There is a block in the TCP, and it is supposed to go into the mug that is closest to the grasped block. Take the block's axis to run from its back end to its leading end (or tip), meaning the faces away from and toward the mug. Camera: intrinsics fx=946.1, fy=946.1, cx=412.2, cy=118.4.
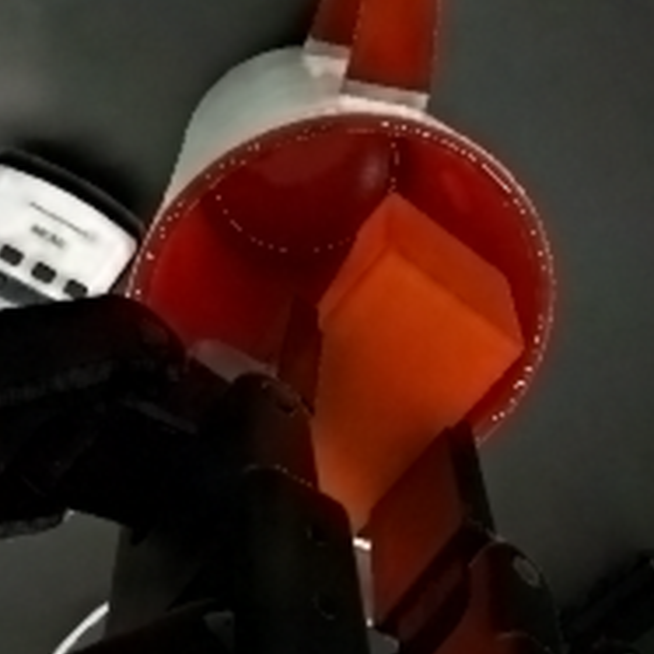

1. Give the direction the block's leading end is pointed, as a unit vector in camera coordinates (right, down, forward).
[-0.01, -0.24, 0.97]

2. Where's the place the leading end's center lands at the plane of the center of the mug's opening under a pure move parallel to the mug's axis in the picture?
(347, 321)

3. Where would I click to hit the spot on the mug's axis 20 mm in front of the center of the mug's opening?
(365, 371)

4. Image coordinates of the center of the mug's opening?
(350, 321)

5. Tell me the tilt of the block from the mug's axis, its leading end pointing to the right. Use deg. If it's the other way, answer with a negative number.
11

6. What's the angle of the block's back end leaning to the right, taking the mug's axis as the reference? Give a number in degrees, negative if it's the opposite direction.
-11

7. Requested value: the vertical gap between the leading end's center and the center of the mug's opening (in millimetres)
10

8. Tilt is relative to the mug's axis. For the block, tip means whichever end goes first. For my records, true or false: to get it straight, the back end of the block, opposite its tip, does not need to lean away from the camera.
False

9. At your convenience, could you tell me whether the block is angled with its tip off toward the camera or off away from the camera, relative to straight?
Away

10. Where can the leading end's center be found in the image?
(354, 344)

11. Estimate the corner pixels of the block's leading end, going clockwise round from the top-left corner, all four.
(392, 187), (509, 276), (319, 488), (205, 409)

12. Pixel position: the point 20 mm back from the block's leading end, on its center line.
(348, 396)

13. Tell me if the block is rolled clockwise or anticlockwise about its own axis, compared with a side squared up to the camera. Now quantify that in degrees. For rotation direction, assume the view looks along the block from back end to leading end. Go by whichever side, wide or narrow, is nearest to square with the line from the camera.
32 degrees clockwise

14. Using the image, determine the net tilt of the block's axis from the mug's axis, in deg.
12
